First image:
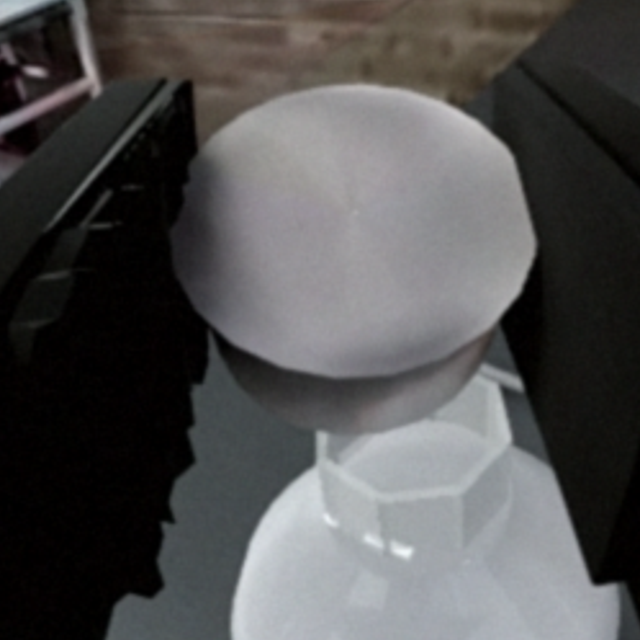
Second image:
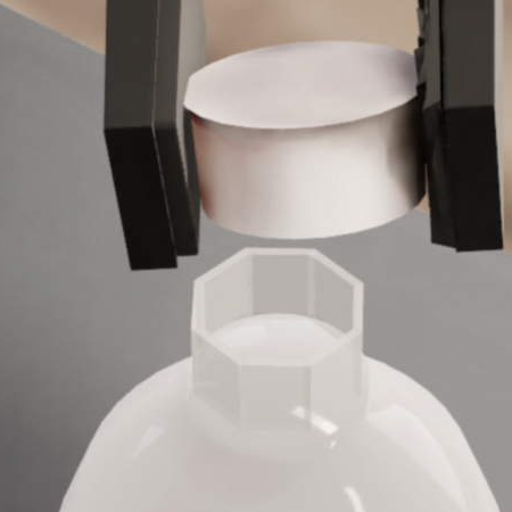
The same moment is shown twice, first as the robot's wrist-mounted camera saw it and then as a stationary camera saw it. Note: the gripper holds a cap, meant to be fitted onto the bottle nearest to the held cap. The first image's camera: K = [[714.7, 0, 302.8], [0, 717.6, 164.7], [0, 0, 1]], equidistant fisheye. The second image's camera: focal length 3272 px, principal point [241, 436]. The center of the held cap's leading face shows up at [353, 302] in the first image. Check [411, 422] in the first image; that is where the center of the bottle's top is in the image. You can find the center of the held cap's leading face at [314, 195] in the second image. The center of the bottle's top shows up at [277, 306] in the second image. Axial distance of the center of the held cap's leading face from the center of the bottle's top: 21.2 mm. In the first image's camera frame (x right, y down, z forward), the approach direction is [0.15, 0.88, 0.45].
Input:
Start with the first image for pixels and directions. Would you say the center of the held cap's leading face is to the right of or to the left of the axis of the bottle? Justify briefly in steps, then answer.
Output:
Bottom at [353, 302], bottle at [411, 422]
Gap along the axis ≈ 21.2 mm
Pushed straight on, it lands at [371, 429]
Its miss has a component of 40.1 px to the left
Scale that way ≈ 7.77 px/mm
Offset = 40.1 / 7.77 = 5.2 mm
Answer: left
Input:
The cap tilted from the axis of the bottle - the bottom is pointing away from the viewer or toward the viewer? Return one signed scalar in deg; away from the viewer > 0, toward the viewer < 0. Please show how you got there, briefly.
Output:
If it were straight, the cap would be seen about 52° from end-on
It's seen about 32° from end-on
Its rear end leans 52 - 32 = 20° toward the viewer, so its bottom points away from the viewer
Answer: 20
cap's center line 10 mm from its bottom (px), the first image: [352, 249]
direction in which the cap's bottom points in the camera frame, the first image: [0.06, 0.68, 0.73]
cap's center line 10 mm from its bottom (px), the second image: [308, 127]
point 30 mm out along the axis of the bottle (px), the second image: [276, 148]
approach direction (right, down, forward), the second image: [0.01, 0.70, 0.72]
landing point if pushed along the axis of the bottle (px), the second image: [313, 305]
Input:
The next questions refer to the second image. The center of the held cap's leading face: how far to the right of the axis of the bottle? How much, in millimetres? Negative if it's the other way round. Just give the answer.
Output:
5.2
